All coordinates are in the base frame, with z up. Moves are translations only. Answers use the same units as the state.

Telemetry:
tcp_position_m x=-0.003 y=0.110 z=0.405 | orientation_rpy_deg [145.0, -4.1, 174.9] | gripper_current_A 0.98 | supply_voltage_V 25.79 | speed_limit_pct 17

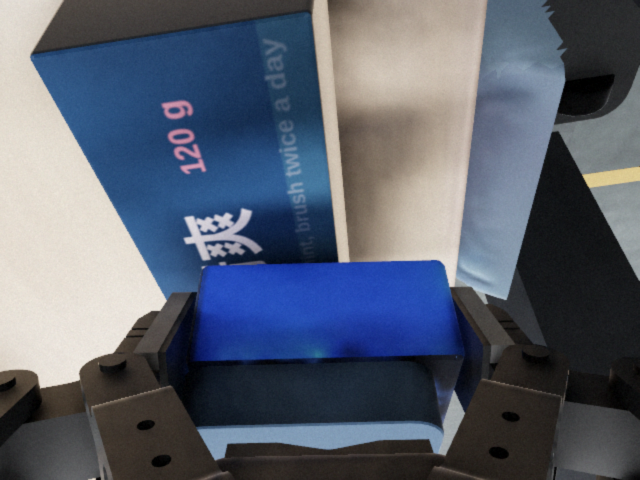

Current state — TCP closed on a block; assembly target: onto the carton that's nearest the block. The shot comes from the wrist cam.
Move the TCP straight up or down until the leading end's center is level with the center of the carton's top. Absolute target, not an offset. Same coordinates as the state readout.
x=-0.003 y=0.110 z=0.395
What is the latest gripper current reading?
0.98 A
